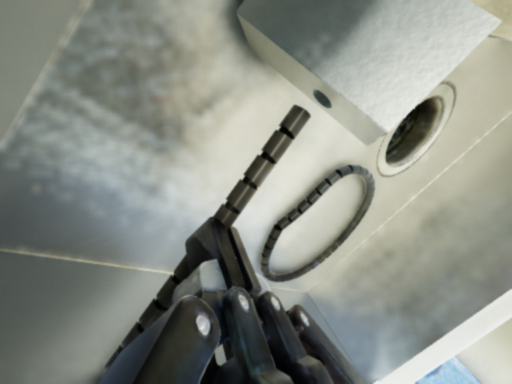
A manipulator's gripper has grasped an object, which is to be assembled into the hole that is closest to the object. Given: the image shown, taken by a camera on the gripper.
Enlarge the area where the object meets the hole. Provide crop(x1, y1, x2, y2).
crop(260, 50, 380, 170)
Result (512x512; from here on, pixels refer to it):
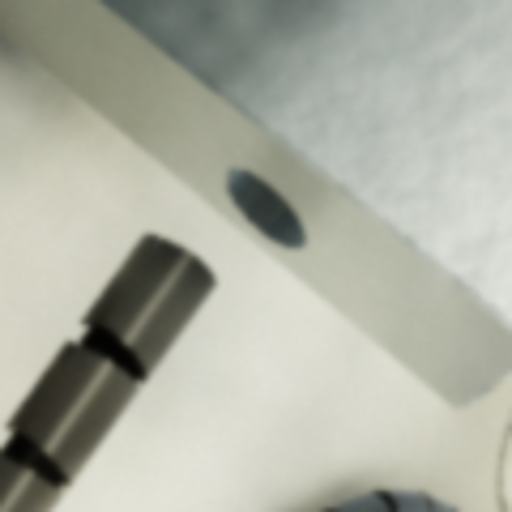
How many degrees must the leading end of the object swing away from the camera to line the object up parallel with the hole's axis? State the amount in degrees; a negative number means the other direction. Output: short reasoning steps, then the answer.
If it were straight, the object would be seen about 76° from end-on
It's seen about 66° from end-on
Its tail end leans 76 - 66 = 10° toward the camera, so its leading end points away from the camera
So: -10
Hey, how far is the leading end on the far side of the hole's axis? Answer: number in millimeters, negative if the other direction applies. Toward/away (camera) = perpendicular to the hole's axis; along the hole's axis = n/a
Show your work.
Leading end at [183, 255], hole at [264, 210]
Gap along the axis ≈ 7.3 mm
Pushed straight in, it lands at [227, 205]
Its miss has a component of 22.5 px away from the camera
Scale that way ≈ 3.19 px/mm
Offset = 22.5 / 3.19 = 7.1 mm
So: 7.1
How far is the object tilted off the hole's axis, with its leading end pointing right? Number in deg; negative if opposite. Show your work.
Leading end at [183, 255]
30 mm back along its center line: [35, 458]
If it were straight, that would be at [13, 444]
The difference has a component of 25.8 px right
At about 8.14 px/mm, that's 25.8 / 8.14 = 3.2 mm
Its tail end leans asin(3.2 / 30) = 6° that way, so its leading end points left
So: -6
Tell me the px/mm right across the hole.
9.1
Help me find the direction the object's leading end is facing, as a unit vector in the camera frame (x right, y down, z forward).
[0.59, -0.81, -0.03]
